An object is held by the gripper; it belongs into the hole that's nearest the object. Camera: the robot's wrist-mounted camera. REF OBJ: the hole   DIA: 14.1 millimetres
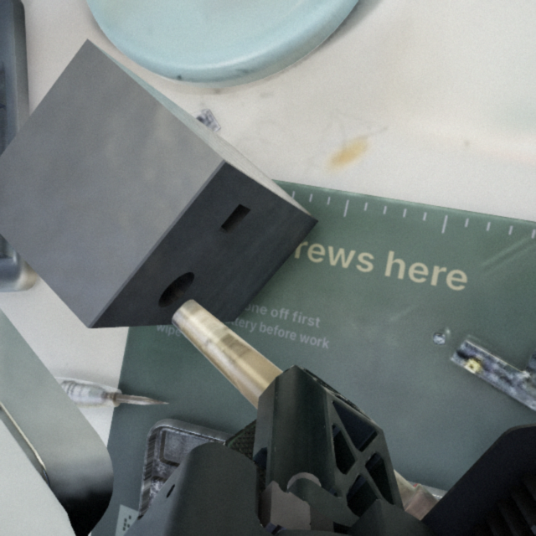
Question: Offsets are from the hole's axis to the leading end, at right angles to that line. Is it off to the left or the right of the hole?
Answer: left
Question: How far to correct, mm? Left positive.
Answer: -3.2 mm
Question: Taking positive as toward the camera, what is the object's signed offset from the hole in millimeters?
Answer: +4.9 mm
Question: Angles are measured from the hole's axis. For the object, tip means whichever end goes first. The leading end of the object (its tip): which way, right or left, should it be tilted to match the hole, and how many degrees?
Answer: Right, 3°
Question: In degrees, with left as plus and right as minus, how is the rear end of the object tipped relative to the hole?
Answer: -3°
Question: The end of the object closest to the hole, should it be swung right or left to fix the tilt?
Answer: It should be swung right.
